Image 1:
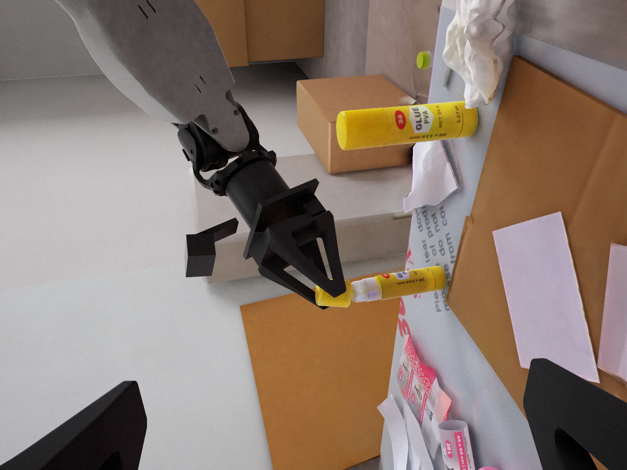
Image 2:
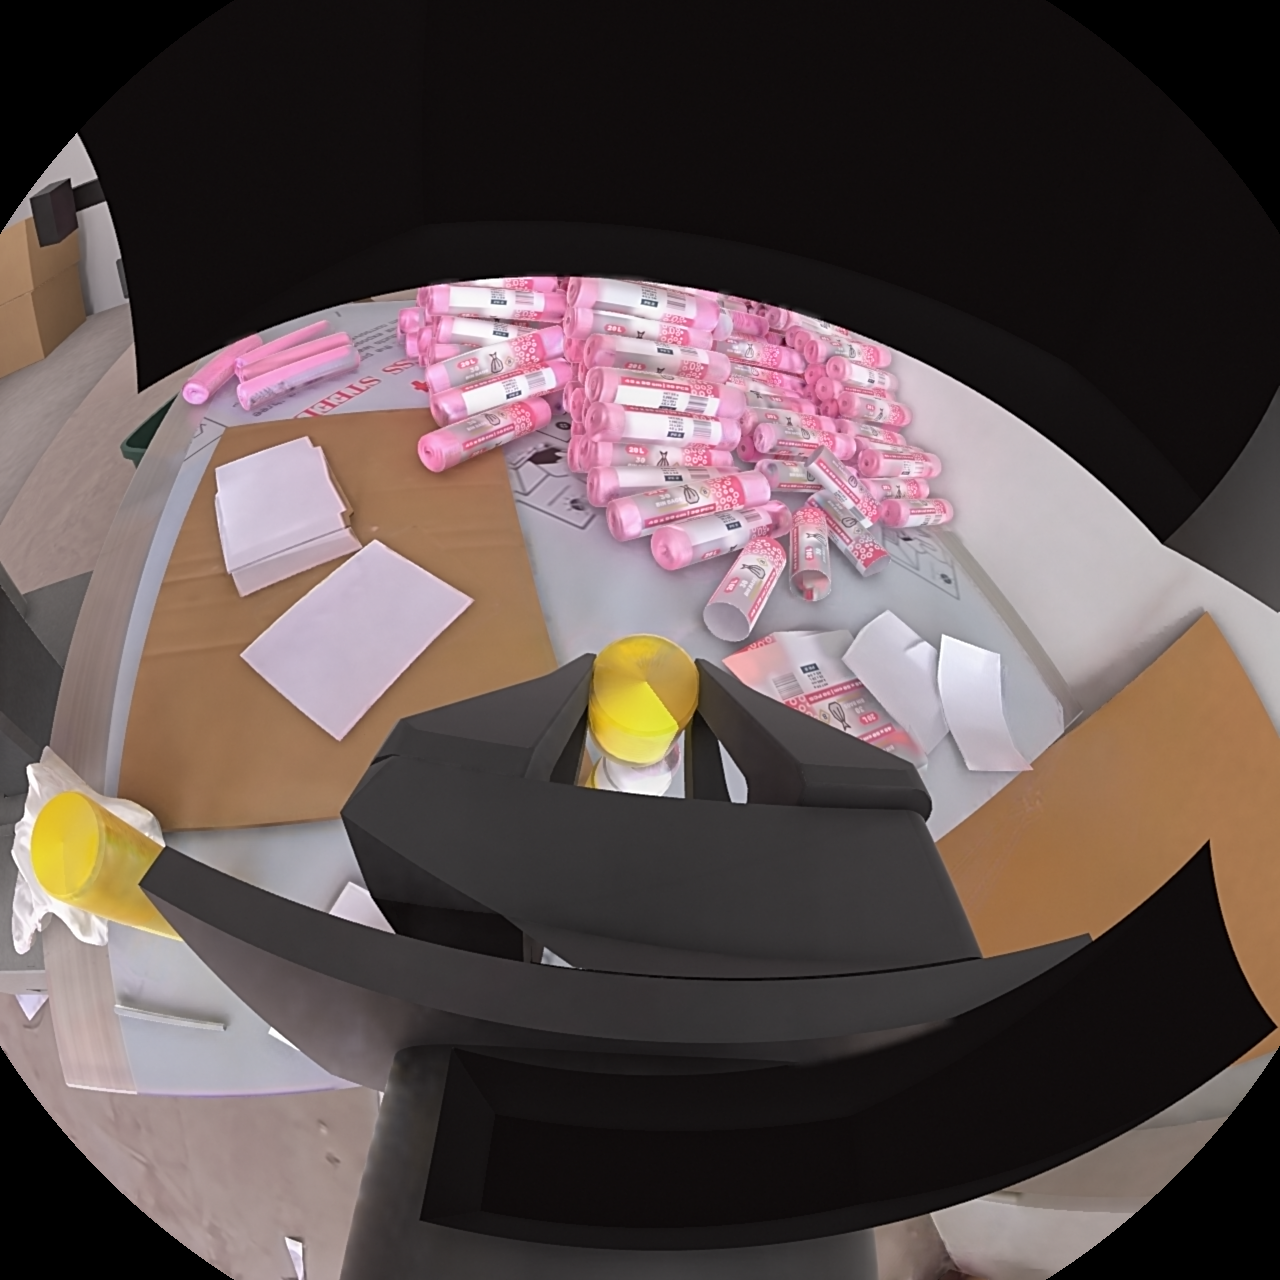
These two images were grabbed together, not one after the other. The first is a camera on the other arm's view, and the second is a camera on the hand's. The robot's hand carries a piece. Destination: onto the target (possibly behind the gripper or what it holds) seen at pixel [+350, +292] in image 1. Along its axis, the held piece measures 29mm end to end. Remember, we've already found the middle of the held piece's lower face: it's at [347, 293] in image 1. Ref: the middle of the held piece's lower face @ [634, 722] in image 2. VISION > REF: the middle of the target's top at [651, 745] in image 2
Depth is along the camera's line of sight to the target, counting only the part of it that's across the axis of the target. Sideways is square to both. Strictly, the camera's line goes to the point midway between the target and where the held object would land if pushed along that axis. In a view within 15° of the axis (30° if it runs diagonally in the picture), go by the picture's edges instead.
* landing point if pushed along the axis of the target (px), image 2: [629, 731]

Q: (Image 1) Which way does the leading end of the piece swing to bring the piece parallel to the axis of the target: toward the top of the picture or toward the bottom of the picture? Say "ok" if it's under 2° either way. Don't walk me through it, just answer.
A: up

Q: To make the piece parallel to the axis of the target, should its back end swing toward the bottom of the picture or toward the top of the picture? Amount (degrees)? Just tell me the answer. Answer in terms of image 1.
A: 13.2° down
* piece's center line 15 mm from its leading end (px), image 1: [332, 292]
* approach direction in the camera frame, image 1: [0.97, -0.14, 0.21]

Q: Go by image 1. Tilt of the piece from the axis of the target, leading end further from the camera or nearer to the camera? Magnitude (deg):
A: 3.6° further

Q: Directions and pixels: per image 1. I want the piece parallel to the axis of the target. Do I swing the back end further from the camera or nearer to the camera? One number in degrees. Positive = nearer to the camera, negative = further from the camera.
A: -3.6
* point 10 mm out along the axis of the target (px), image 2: [661, 728]
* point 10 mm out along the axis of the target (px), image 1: [340, 294]
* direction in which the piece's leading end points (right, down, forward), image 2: [-0.10, 0.47, 0.88]
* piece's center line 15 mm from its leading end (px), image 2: [639, 703]

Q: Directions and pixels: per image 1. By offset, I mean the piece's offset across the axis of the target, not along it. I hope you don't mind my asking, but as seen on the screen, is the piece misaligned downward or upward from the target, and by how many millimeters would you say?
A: Downward, 0.6 mm

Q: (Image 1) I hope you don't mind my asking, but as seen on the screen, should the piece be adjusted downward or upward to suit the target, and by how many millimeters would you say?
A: Upward, 0.6 mm
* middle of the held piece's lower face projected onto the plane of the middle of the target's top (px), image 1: [352, 293]

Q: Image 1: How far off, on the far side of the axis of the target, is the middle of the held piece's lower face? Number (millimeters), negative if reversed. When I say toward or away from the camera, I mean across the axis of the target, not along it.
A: -7.3

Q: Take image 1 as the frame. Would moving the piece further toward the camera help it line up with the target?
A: No
